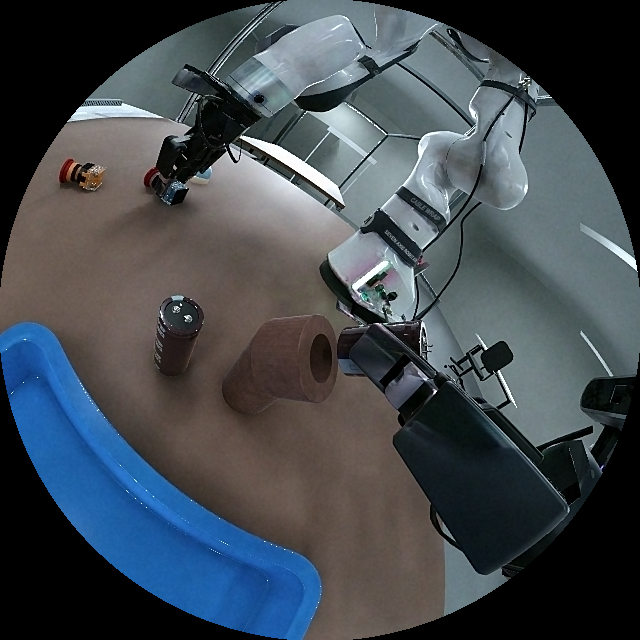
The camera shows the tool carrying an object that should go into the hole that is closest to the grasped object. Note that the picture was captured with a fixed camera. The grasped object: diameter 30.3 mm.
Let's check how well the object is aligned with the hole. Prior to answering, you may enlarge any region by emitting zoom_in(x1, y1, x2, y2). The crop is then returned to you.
zoom_in(290, 240, 480, 430)
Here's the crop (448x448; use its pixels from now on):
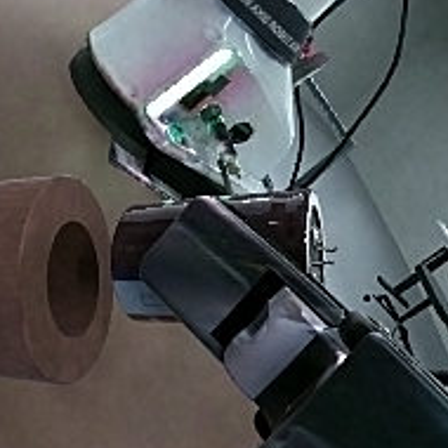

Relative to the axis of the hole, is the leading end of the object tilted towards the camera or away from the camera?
Away

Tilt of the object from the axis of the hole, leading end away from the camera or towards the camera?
Away

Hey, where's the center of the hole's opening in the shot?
[75, 279]

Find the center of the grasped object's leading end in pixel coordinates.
[138, 262]

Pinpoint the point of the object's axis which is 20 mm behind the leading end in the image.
[212, 260]

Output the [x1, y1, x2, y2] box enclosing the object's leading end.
[108, 203, 163, 321]

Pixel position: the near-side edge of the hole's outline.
[46, 280]

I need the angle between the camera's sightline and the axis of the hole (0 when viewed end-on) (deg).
64

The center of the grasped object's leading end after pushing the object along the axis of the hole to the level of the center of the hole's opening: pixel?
[74, 264]

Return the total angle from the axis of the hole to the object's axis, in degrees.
9
